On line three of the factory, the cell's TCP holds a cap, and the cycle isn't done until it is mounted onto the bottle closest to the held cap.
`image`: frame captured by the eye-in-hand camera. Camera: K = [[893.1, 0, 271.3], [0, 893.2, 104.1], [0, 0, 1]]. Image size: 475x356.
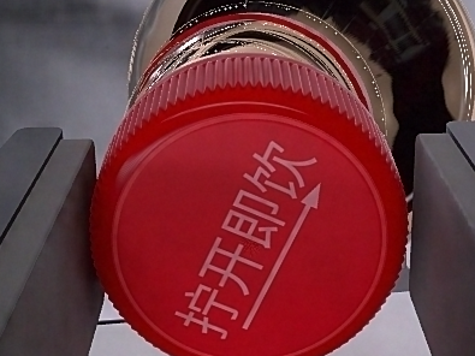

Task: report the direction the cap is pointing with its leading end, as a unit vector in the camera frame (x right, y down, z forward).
[-0.04, -0.30, 0.95]
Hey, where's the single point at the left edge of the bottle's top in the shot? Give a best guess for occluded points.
(116, 150)
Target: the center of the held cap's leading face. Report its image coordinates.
(248, 190)
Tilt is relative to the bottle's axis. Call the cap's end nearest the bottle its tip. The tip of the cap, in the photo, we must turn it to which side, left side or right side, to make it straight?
right
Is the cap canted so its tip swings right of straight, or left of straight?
Left
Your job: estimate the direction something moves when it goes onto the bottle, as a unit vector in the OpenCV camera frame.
[0.17, -0.12, 0.98]
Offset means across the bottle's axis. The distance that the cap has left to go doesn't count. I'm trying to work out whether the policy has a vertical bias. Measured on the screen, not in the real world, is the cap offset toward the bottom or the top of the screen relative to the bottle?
Bottom
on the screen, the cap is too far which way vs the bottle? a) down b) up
a
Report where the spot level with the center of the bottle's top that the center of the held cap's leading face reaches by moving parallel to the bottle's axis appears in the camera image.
(256, 181)
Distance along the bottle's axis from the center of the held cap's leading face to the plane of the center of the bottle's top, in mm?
4.5 mm
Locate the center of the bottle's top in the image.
(227, 154)
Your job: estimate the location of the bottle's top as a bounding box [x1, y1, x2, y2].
[117, 39, 343, 265]
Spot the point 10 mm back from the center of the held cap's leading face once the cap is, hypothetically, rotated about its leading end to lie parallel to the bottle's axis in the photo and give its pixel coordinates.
(227, 213)
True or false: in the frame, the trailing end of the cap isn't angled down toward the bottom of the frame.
False
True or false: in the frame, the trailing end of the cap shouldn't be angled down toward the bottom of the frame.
True
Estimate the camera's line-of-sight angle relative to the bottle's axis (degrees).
16
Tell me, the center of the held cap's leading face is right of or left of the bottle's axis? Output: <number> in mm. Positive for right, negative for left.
3.2
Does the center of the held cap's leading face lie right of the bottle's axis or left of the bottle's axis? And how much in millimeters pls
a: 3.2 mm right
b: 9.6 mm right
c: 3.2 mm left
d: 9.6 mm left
a
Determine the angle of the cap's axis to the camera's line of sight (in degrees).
23
